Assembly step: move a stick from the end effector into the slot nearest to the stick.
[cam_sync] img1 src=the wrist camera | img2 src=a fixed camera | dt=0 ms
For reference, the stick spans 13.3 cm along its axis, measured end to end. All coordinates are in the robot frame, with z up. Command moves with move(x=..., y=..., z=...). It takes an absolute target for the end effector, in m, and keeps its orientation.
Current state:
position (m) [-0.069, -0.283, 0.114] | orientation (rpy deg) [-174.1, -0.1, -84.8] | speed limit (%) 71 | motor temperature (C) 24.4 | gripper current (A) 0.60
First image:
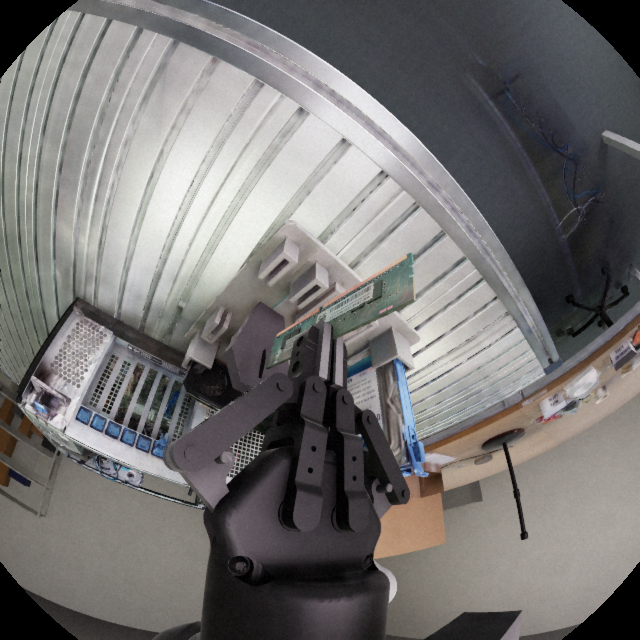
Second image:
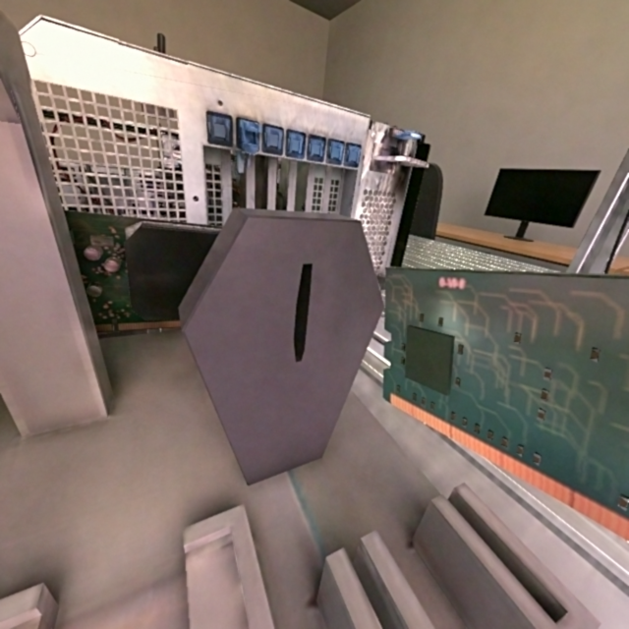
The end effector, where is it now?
[-0.069, -0.283, 0.114]

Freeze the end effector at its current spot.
move(x=-0.069, y=-0.283, z=0.114)
